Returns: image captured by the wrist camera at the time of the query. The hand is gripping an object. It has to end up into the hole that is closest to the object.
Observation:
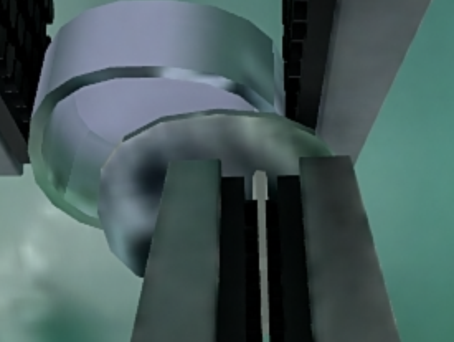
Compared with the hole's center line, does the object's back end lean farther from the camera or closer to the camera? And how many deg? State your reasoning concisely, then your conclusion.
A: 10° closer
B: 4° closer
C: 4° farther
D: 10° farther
Leading end at [223, 202]
10 mm back along its center line: [221, 259]
If it were straight, that would be at [220, 275]
The difference has a component of 14.6 px closer to the camera
At about 7.96 px/mm, that's 14.6 / 7.96 = 1.8 mm
Its back end leans asin(1.8 / 10) = 10° that way, so its leading end points farther from the camera
So: A

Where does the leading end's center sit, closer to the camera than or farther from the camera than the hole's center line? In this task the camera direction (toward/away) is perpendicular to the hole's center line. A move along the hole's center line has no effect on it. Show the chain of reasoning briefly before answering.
Leading end at [223, 202], hole at [160, 156]
Gap along the axis ≈ 9.1 mm
Pushed straight in, it lands at [225, 143]
Its miss has a component of 17.4 px closer to the camera
Scale that way ≈ 7.61 px/mm
Offset = 17.4 / 7.61 = 2.3 mm
So: Closer
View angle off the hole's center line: 39°
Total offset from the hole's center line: 6.9 mm
